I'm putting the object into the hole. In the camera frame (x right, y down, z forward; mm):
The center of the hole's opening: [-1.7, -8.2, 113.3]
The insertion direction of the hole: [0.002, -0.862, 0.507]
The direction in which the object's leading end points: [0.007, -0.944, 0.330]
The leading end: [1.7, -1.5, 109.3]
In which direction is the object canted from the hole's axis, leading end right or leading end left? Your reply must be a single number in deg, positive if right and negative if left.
0.3
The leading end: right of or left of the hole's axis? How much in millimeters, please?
3.3 mm right
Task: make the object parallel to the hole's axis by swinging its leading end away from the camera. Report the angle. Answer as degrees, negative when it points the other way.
11.2
